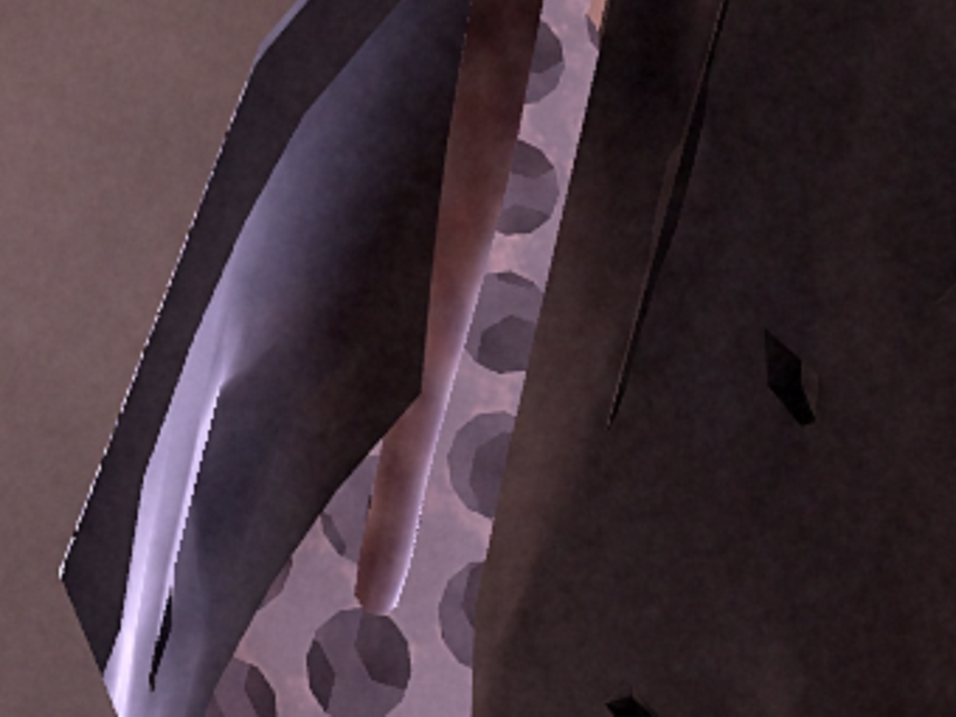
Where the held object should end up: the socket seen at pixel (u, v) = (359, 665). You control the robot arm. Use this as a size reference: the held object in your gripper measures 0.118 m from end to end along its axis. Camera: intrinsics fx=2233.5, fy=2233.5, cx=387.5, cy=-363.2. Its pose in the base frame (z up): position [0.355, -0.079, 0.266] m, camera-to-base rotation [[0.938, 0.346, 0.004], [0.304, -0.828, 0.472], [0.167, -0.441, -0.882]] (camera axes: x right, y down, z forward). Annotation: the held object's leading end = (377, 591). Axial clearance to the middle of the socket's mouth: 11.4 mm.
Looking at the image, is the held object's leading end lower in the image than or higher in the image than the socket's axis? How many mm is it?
4.5 mm higher
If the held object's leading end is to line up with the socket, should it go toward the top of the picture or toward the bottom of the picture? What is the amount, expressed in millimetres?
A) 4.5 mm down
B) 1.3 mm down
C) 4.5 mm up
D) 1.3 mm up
A
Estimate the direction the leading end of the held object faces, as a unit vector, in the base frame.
[0.15, -0.08, -0.98]
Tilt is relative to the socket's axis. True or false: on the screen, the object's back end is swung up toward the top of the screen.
True
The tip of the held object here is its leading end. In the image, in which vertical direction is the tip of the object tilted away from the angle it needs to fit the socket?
Down
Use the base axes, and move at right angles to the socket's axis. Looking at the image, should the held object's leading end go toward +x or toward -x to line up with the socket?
+x
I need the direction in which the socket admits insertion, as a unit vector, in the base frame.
[0.00, 0.00, -1.00]
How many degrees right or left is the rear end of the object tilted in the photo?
7° left.
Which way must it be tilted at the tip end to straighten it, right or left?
left
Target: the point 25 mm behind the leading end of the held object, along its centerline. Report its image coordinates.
(393, 511)
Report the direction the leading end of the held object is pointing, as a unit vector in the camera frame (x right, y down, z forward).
[-0.04, 0.55, 0.83]
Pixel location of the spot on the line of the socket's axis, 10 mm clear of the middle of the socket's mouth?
(381, 660)
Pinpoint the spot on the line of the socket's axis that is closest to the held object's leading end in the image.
(384, 660)
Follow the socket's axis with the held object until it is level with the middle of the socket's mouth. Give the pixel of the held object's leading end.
(353, 600)
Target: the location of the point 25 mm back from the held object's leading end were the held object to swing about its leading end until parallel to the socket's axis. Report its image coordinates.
(443, 564)
